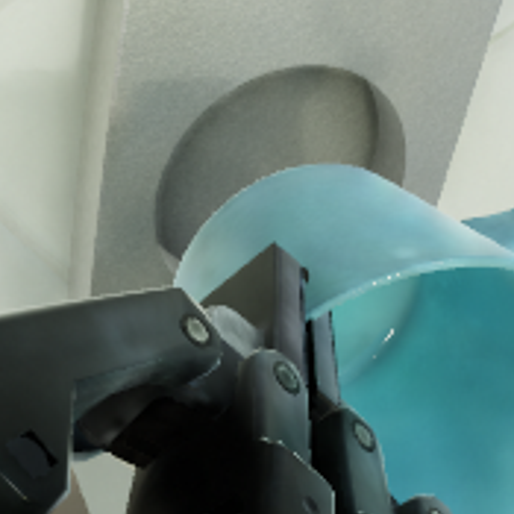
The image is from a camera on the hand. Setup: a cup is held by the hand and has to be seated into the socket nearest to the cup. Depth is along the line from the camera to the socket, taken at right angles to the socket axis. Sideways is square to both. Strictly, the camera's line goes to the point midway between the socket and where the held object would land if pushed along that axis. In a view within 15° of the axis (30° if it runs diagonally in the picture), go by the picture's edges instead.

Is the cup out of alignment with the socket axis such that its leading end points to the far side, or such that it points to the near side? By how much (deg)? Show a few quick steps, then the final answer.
Leading end at (299, 283)
50 mm back along its center line: (384, 410)
If it were straight, that would be at (392, 419)
The difference has a component of 11.5 px to the near side
At about 2.7 px/mm, that's 11.5 / 2.7 = 4.3 mm
Its back end leans asin(4.3 / 50) = 5° that way, so its leading end points to the far side
=> far side, 5°
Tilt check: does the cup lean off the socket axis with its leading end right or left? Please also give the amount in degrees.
0°
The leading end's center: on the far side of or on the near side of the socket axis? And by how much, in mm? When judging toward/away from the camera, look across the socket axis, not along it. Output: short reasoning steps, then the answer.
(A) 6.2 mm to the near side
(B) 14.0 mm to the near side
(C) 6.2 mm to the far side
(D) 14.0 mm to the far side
Leading end at (299, 283), socket at (286, 193)
Gap along the axis ≈ 37.4 mm
Pushed straight in, it lands at (244, 202)
Its miss has a component of 16.9 px to the near side
Scale that way ≈ 2.74 px/mm
Offset = 16.9 / 2.74 = 6.2 mm
=> A
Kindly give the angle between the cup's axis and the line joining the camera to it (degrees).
41°
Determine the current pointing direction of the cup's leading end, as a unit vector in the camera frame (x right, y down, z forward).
[-0.43, -0.59, 0.69]
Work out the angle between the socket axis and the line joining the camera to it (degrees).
41°
